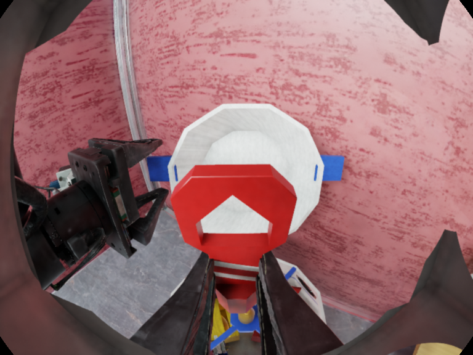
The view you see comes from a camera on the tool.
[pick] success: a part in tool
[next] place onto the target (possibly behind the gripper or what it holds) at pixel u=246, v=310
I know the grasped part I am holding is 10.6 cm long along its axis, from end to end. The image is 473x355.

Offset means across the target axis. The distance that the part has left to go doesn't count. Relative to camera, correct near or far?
Far
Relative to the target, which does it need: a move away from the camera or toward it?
away
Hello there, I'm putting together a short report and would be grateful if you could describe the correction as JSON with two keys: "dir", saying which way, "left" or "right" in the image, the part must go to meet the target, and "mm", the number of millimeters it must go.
{"dir": "right", "mm": 7.6}
